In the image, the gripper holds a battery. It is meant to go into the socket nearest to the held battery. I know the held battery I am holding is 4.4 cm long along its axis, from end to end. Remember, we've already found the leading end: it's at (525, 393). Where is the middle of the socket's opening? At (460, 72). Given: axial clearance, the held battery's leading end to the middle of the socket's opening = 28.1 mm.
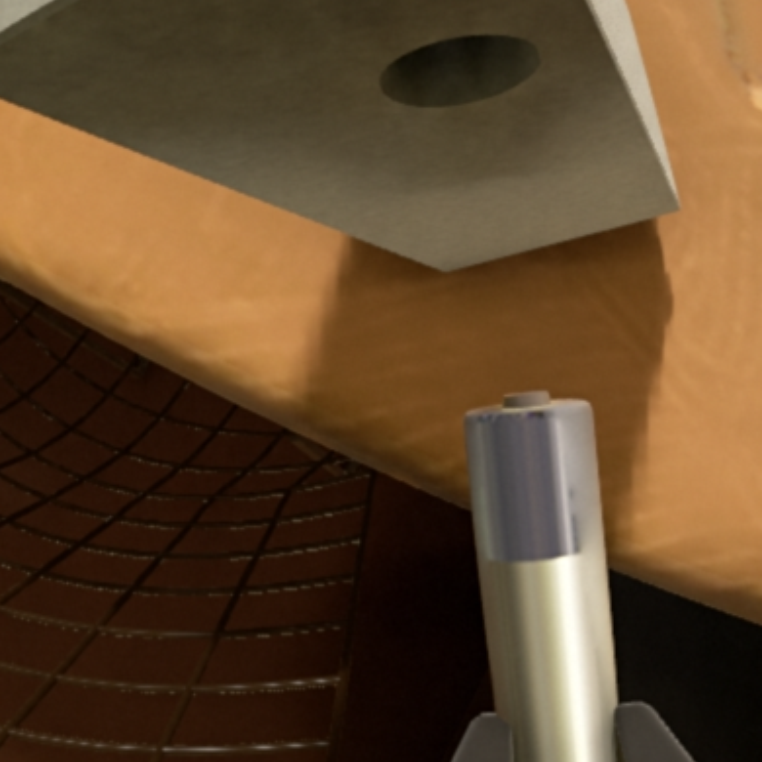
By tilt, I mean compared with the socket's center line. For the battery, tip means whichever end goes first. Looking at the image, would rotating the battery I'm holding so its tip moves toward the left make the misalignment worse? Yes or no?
No

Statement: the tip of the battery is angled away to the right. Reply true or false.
true

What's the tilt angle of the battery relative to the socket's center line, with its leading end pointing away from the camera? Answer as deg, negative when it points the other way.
-6

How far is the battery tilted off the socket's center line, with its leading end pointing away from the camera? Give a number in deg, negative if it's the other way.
-6
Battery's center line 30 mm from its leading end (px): (559, 736)
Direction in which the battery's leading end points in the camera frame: [-0.09, -0.99, 0.06]
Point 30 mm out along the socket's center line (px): (530, 416)
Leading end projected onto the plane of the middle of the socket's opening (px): (461, 74)
